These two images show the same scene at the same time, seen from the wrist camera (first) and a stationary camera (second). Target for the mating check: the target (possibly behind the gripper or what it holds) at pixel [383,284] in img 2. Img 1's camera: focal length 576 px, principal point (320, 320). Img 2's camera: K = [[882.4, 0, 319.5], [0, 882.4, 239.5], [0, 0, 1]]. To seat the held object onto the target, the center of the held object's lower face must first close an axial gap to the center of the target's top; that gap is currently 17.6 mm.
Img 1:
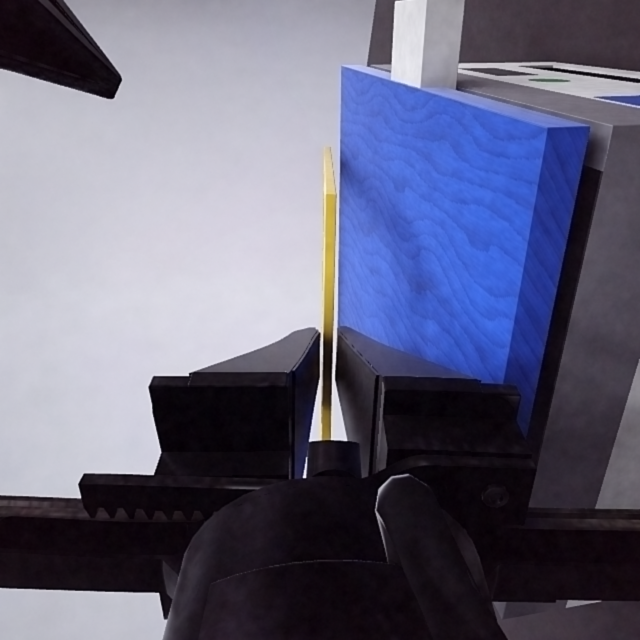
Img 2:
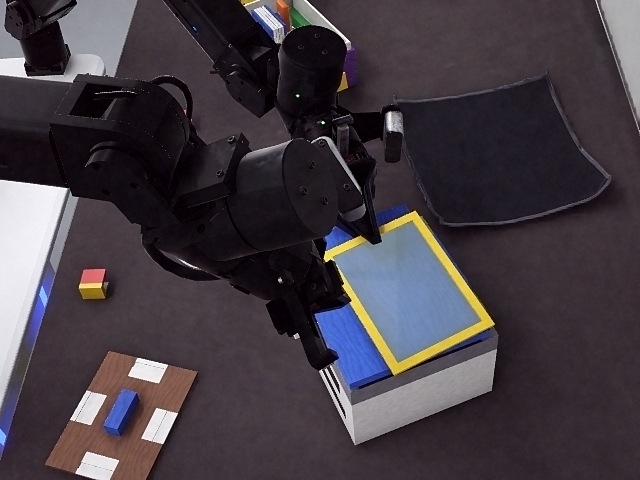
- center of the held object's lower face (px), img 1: (330, 288)
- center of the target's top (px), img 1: (389, 290)
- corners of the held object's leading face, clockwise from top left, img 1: (330, 146), (336, 194), (329, 493), (326, 335)
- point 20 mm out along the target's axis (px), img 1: (338, 294)
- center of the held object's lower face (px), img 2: (405, 289)
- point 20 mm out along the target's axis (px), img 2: (383, 271)
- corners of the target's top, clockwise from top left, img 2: (279, 246), (412, 200), (499, 326), (349, 384)
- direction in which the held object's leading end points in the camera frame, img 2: [0.01, 0.53, 0.85]
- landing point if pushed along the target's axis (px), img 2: (405, 301)
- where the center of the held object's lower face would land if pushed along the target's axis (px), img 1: (369, 285)

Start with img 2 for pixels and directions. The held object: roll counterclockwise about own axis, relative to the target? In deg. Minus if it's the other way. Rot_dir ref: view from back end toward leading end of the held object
5.3

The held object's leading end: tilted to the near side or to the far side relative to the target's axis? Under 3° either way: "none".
far side

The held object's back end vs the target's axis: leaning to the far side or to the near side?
near side

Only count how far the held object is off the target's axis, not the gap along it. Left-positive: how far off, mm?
-20 mm

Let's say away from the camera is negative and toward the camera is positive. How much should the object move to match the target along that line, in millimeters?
-21 mm

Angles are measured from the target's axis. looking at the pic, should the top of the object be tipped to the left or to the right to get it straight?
left

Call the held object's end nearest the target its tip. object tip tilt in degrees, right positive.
-3.8

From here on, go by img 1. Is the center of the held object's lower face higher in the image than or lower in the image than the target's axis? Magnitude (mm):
3 mm higher
